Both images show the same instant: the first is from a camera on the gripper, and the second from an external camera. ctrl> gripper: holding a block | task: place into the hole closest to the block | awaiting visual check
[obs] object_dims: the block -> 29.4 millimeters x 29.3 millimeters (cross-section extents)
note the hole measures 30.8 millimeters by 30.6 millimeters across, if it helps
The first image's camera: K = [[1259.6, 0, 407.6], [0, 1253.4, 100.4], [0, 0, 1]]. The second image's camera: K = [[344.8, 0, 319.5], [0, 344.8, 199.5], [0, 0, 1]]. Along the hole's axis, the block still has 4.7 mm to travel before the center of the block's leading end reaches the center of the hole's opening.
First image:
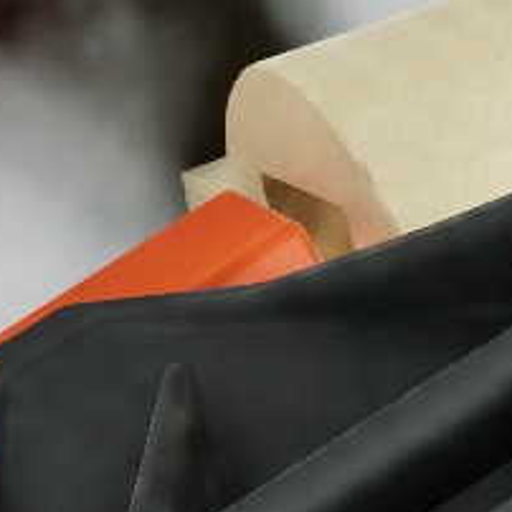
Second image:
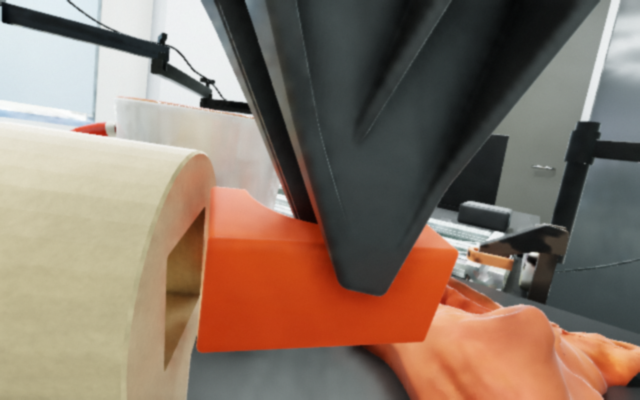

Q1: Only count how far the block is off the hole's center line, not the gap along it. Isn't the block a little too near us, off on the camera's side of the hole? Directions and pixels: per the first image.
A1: Yes
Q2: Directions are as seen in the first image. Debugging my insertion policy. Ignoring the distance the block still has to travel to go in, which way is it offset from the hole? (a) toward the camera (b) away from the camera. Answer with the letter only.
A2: a
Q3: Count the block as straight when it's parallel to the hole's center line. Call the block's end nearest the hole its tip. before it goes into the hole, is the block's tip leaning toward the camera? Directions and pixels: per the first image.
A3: yes
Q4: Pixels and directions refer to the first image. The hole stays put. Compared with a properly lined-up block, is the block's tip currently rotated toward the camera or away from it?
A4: The tip is rotated 6° toward the camera.
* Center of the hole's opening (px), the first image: [324, 285]
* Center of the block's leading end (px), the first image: [312, 289]
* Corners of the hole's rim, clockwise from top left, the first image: [258, 170], [343, 207], [398, 412], [309, 349]
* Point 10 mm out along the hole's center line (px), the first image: [262, 311]
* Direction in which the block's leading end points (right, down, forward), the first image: [0.79, -0.51, 0.33]
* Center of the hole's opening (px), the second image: [186, 280]
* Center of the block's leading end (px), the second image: [203, 262]
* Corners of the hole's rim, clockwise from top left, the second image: [205, 205], [199, 295], [163, 374], [166, 257]
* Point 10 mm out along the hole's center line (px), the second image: [226, 285]
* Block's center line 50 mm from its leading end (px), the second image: [385, 267]
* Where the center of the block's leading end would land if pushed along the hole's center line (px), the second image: [183, 259]
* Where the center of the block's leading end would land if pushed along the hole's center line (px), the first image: [342, 276]
